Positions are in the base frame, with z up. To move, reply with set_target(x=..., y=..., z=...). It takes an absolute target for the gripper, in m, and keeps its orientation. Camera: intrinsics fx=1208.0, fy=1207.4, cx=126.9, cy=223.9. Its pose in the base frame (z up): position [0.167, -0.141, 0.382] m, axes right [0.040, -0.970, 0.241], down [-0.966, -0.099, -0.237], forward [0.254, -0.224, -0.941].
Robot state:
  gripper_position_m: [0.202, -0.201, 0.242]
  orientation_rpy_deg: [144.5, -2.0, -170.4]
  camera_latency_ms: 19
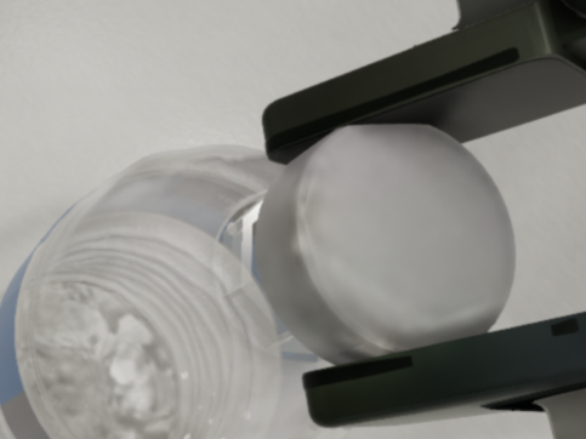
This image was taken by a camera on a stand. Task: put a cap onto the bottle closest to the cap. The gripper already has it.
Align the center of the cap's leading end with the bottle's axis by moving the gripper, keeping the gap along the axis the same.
set_target(x=0.204, y=-0.201, z=0.242)

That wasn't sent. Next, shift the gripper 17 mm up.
set_target(x=0.202, y=-0.201, z=0.259)
